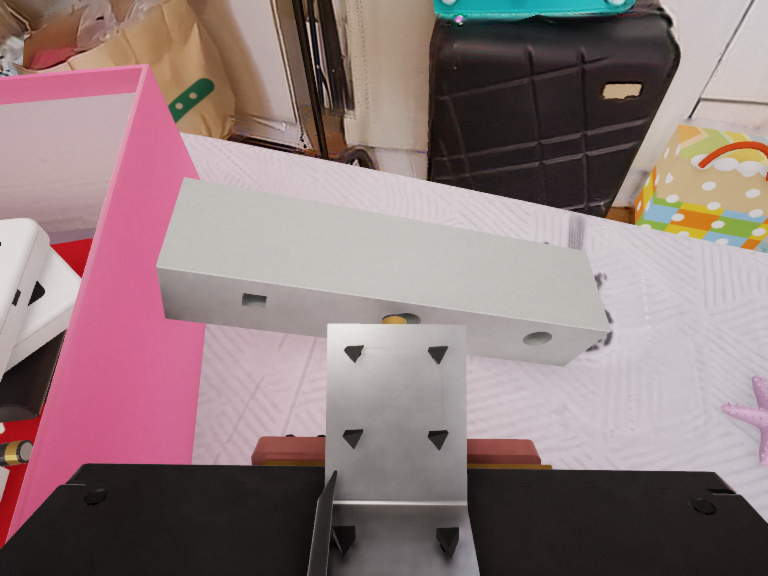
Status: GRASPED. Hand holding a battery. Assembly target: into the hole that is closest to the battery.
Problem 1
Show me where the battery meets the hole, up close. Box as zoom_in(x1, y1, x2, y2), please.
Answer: zoom_in(340, 270, 440, 370)
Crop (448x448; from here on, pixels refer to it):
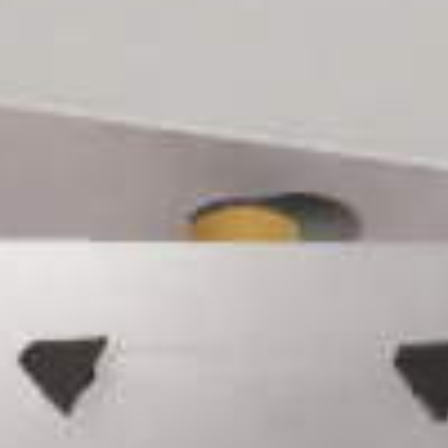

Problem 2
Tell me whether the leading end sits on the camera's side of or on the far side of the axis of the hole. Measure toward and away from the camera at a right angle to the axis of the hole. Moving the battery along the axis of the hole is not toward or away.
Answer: camera's side

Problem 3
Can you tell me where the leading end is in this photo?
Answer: (242, 221)

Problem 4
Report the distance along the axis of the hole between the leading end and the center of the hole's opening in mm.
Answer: 4.8 mm

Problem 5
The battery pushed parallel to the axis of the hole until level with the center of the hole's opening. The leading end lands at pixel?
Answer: (240, 178)

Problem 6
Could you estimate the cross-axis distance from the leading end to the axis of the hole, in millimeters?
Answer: 11.0 mm
